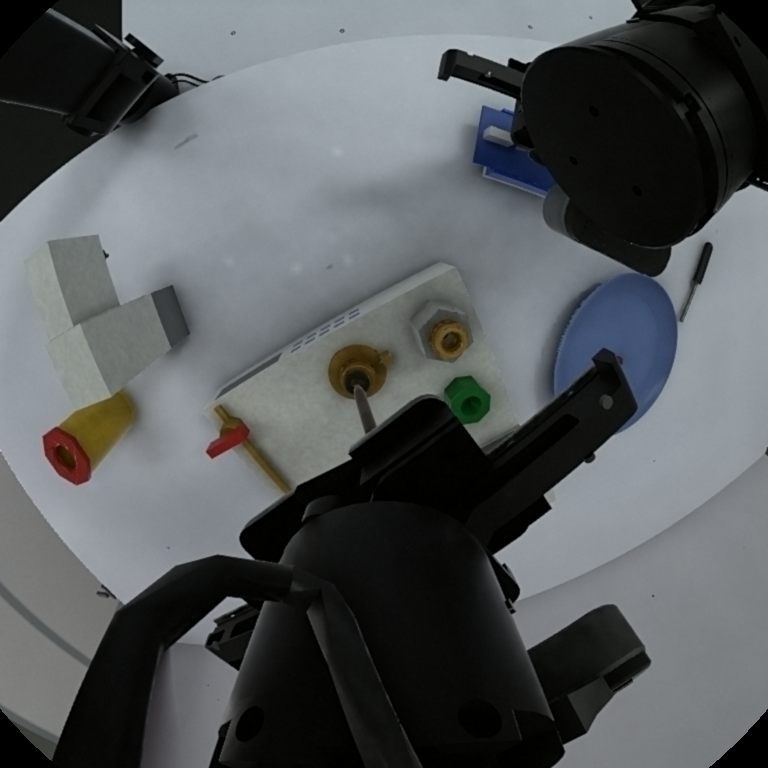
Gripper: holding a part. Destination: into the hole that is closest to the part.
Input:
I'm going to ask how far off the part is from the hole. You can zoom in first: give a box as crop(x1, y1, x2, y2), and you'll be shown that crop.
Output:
crop(290, 350, 390, 450)
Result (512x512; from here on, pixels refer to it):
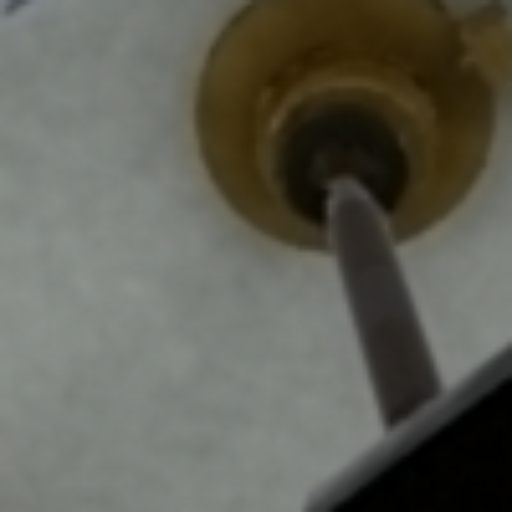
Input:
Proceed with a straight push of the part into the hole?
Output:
No. Tilt the part's tail end 6° left and 2° closer to the camera, pivoting on its leading end. Then push it straight in.
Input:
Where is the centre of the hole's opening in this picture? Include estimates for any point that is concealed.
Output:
x=343, y=176
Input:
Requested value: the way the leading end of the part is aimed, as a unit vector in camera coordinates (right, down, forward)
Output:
[-0.21, -0.44, 0.88]
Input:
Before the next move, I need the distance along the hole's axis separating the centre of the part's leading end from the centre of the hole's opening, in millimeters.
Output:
2.4 mm
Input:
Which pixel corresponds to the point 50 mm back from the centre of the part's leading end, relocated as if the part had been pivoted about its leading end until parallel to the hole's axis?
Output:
x=359, y=379
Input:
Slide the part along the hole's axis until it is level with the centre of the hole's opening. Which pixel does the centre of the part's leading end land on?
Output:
x=343, y=180
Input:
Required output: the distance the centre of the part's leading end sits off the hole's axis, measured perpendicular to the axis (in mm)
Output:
0.5 mm
